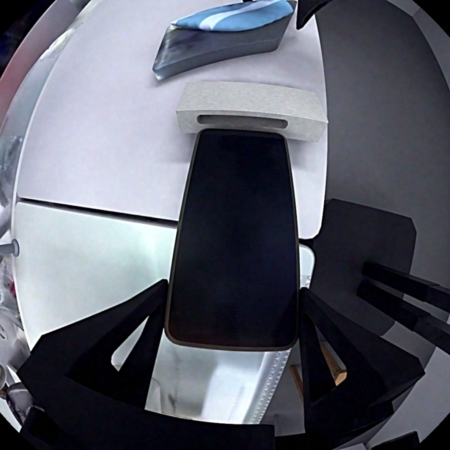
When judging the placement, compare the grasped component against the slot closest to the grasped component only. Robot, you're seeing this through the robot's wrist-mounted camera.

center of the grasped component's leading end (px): (242, 131)
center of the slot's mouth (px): (242, 120)
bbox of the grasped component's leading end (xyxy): [203, 126, 281, 137]
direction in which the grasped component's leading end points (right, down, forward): [0.07, -0.91, 0.40]
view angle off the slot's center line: 39 degrees
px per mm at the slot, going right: 1.2
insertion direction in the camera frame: [0.05, -0.93, 0.35]
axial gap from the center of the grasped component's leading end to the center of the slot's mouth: 6.3 mm
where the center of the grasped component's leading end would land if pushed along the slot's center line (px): (242, 126)
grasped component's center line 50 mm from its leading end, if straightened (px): (242, 177)
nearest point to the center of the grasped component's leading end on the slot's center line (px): (242, 125)
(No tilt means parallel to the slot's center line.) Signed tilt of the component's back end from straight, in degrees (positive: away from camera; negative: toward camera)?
-3°
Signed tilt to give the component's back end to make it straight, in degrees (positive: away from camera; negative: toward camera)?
+3°
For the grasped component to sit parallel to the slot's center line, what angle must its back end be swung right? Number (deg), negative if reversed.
1
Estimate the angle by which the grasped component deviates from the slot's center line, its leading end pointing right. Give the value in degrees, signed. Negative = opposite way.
1
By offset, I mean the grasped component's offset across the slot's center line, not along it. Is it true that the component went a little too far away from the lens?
Yes
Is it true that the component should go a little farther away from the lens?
No
